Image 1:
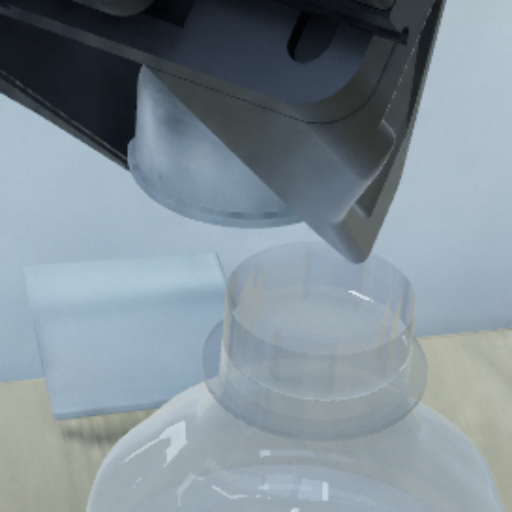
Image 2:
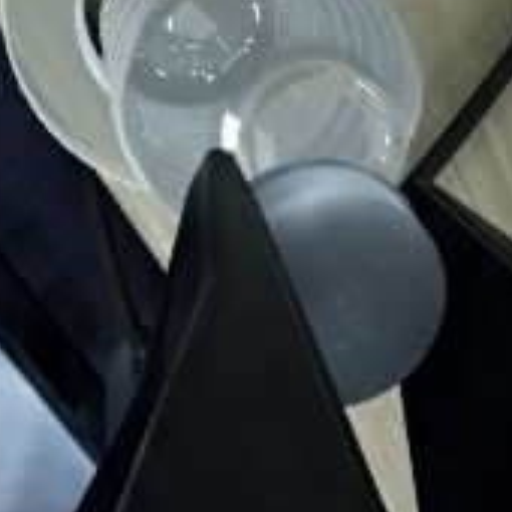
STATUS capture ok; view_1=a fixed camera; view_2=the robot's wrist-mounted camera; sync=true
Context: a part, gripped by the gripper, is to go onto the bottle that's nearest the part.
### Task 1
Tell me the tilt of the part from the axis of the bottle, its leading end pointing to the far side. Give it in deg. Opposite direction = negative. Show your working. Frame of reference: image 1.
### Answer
Leading end at [246, 160]
10 mm back along its center line: [250, 90]
If it were straight, that would be at [250, 89]
The difference has a component of 1.4 px to the near side
At about 4.22 px/mm, that's 1.4 / 4.22 = 0.3 mm
Its back end leans asin(0.3 / 10) = 2° that way, so its leading end points to the far side
Answer: 2
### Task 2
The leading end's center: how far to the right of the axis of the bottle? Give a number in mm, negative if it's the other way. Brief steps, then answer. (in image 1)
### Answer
Leading end at [246, 160], bottle at [322, 293]
Gap along the axis ≈ 23.1 mm
Pushed straight on, it lands at [238, 310]
Its miss has a component of 82.5 px left
Scale that way ≈ 7.69 px/mm
Offset = 82.5 / 7.69 = 10.7 mm
Answer: -10.7
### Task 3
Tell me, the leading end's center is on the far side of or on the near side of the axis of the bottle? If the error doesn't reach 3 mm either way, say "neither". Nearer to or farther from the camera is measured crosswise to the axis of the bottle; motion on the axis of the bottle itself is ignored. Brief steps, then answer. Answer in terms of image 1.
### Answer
Image 1: leading end at [246, 160], bottle at [322, 293]
Image 2: leading end at [312, 263], bottle at [332, 154]
Let g be the gap along the axis, d the offset away from image 1's camera, and s the offset to the right in image 1
s ≈ -10.7 mm
In image 1 it looks 15.5 mm out along the axis: 0.81 g + 0.59 d + 0.02 s = 15.5
In image 2 it looks 7.7 mm out along the axis: 0.38 g - 0.8 d + 0.47 s = 7.7
Solving: g = 23.0 mm, d = -5.0 mm
Answer: near side
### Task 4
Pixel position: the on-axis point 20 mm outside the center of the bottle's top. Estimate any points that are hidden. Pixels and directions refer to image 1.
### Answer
[333, 165]
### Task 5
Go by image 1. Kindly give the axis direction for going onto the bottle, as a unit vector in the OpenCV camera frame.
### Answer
[-0.10, 0.84, 0.54]
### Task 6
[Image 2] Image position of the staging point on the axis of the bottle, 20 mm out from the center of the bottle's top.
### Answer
[374, 194]
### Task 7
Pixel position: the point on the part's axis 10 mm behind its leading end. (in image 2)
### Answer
[334, 299]
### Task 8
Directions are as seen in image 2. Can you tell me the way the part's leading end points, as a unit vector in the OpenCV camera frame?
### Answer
[-0.18, -0.19, 0.97]
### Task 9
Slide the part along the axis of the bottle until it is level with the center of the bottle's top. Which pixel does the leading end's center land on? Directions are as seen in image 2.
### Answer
[274, 205]
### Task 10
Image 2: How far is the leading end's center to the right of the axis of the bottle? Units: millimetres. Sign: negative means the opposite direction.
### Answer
-9.0
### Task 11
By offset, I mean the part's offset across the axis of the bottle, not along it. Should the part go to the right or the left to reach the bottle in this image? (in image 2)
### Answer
The right
